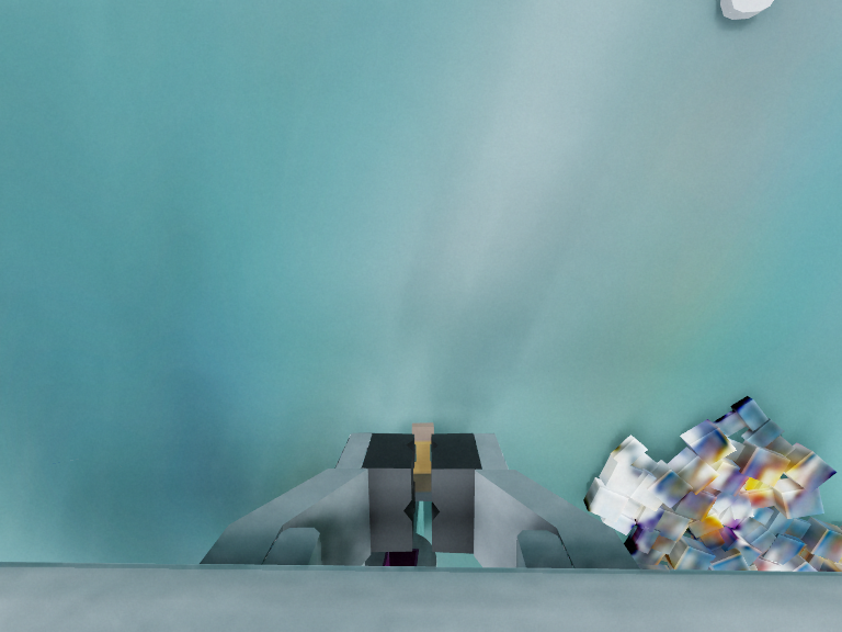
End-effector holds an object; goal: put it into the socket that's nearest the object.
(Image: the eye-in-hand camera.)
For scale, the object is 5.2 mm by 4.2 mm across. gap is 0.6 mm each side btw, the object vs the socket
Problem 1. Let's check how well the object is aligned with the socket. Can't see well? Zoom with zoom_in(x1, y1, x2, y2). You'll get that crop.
zoom_in(310, 390, 550, 630)
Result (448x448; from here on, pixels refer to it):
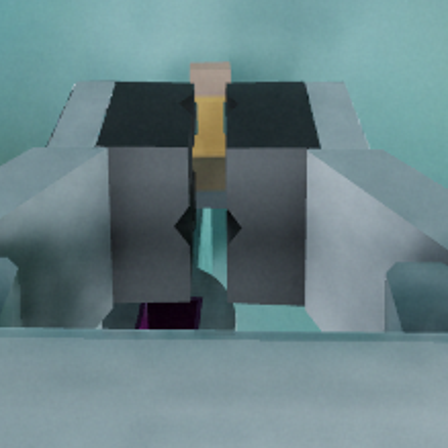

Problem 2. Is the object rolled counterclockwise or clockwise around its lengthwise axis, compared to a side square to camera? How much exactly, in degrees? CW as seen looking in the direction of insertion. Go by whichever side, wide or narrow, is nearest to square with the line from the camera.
0 degrees

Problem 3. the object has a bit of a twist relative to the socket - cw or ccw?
ccw

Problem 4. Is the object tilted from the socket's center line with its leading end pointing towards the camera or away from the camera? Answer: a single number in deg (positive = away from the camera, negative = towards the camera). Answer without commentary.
-5

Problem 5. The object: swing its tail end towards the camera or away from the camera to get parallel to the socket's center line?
Towards

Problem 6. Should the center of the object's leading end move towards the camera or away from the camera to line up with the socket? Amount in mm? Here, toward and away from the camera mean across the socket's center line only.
Towards, 6.4 mm

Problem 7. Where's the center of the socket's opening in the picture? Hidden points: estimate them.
[168, 317]

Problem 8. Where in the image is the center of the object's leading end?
[211, 197]

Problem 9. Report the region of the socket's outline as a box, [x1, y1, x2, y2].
[138, 296, 197, 340]

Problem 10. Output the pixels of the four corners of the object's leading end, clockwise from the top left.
[191, 186], [231, 185], [233, 207], [190, 208]

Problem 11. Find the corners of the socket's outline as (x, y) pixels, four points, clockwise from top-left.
[146, 296], [197, 300], [192, 340], [138, 336]

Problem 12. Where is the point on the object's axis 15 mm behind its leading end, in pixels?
[210, 85]

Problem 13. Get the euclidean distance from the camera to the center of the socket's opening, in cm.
9.9 cm

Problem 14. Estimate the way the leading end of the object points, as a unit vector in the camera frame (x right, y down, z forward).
[0.01, 0.99, 0.17]

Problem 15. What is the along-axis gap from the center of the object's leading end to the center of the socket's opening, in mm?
11.5 mm

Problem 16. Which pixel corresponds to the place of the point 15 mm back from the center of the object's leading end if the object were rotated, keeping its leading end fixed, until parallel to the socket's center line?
[210, 91]

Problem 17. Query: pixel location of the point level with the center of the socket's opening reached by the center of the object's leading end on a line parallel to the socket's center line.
[212, 271]

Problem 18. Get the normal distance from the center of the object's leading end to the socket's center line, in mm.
8.5 mm
